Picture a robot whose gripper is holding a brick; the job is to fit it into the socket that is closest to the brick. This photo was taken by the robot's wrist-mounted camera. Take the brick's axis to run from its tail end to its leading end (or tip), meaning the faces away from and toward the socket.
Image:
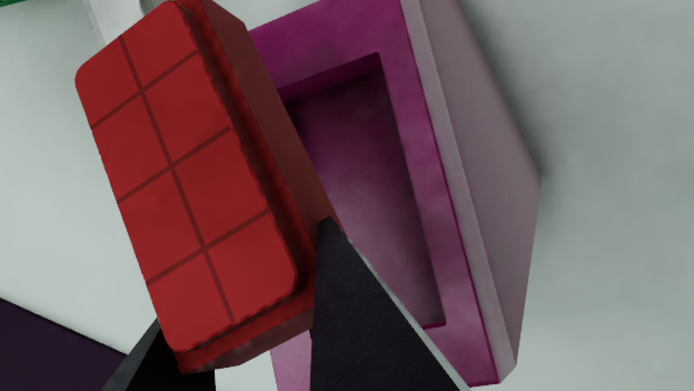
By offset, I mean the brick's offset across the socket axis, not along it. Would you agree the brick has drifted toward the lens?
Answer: No
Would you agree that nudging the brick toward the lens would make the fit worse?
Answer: No
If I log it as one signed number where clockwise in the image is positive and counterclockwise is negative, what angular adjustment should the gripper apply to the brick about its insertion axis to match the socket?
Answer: 15°
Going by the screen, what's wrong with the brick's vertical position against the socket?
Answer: It's high
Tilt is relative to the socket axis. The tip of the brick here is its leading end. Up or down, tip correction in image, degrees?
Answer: Up 5°
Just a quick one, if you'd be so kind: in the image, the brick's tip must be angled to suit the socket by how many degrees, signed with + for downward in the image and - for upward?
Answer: -5°
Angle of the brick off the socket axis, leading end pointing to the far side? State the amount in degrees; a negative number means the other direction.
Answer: +1
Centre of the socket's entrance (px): [345, 200]
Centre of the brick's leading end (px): [240, 185]
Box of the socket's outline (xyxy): [259, 50, 447, 349]
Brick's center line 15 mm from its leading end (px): [200, 174]
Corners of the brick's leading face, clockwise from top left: [132, 99], [242, 20], [375, 295], [236, 367]
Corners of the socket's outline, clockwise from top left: [259, 95], [378, 50], [447, 325], [313, 349]
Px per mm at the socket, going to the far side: 3.9
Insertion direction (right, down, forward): [0.48, 0.08, 0.87]
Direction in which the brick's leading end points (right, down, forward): [0.46, 0.16, 0.87]
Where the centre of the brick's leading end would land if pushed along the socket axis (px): [313, 194]
